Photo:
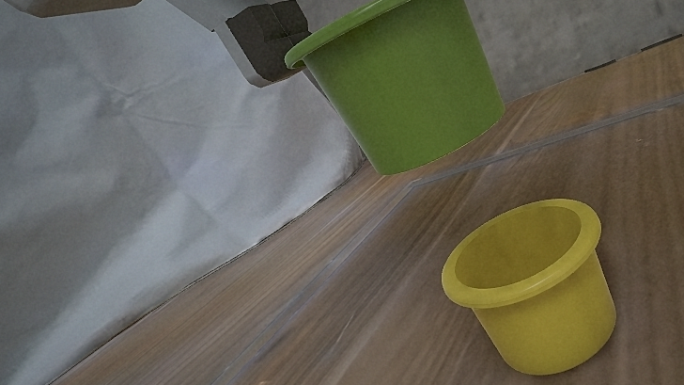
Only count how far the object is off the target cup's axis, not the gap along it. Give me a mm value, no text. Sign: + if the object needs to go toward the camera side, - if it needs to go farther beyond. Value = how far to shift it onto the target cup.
-11
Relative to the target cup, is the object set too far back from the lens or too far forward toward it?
Too far forward toward the lens, 11 mm.
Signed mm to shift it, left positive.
-6 mm
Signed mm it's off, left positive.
6 mm
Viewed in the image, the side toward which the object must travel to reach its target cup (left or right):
Right
